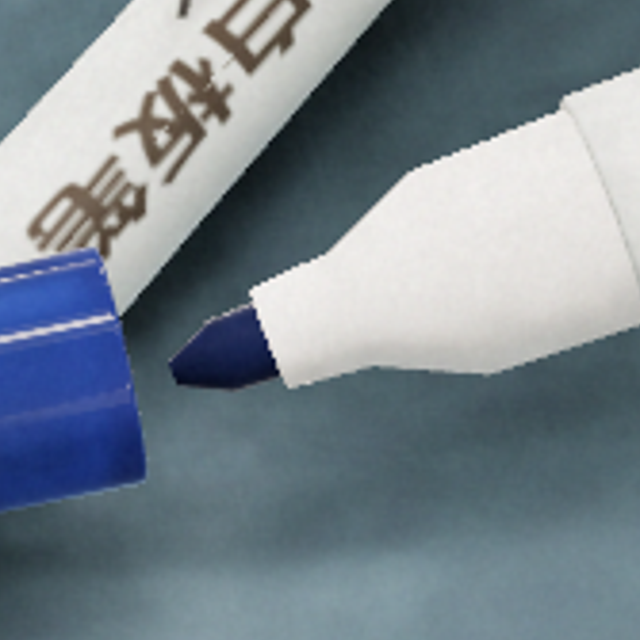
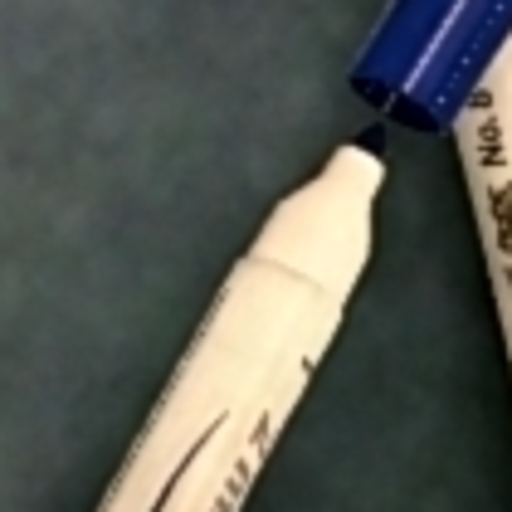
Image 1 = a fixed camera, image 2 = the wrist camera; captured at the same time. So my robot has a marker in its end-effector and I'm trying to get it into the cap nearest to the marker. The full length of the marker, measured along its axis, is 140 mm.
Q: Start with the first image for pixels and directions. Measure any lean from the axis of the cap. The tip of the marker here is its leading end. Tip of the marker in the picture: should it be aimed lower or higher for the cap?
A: higher

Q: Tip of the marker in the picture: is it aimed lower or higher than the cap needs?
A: lower

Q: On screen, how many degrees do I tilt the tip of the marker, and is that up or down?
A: 8°, up

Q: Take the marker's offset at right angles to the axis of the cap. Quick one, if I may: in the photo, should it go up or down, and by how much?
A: Up, 1.2 mm

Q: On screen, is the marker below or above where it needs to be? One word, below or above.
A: below

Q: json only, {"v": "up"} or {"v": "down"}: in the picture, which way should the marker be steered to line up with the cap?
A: {"v": "up"}

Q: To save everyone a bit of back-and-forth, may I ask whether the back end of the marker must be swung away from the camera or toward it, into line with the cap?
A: Away

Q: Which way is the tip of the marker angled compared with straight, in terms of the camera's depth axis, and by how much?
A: Away from the camera, 9°
